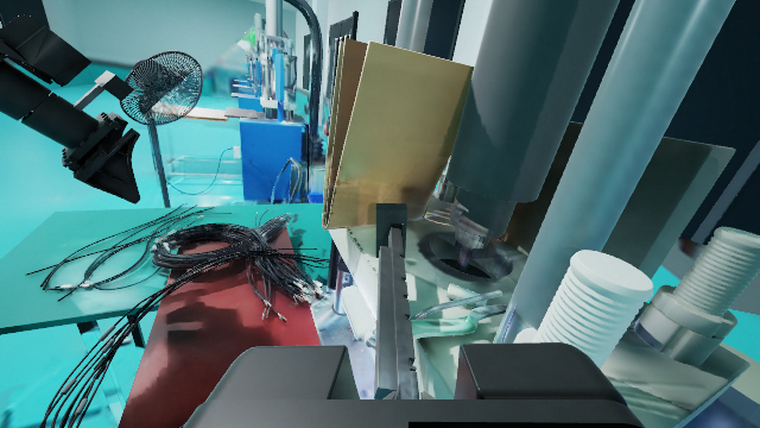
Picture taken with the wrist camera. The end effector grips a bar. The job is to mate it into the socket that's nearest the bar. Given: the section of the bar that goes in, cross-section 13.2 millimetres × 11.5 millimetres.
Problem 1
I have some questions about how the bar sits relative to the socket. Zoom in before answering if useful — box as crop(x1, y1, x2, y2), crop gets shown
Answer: crop(350, 170, 470, 290)
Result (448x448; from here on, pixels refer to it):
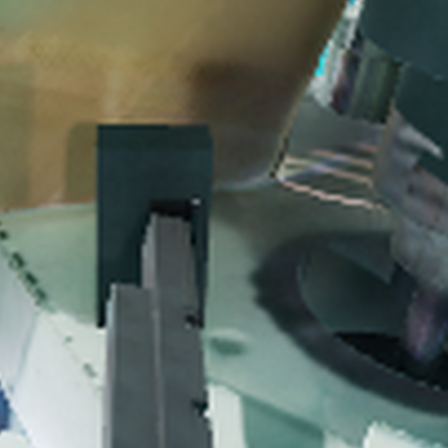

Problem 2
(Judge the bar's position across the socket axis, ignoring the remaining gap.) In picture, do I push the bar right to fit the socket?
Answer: Yes

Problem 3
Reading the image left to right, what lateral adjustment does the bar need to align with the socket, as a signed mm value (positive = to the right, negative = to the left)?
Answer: +2.6 mm

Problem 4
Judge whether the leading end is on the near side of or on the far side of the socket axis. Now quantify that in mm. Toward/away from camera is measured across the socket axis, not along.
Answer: 2.8 mm to the near side

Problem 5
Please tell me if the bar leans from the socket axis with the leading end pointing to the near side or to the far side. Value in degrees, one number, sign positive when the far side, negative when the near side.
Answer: -1

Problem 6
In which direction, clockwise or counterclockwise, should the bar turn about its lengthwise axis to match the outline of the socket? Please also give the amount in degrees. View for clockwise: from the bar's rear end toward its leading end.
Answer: Unclear from this view: somewhere between 8 degrees clockwise and 20 degrees counterclockwise. I'd look again from closer, or from another side.
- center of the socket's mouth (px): (172, 223)
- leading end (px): (165, 235)
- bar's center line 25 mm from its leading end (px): (168, 279)
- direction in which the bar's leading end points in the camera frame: [0.01, -0.42, 0.91]
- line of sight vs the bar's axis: 29 degrees
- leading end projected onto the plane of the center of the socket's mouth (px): (163, 216)
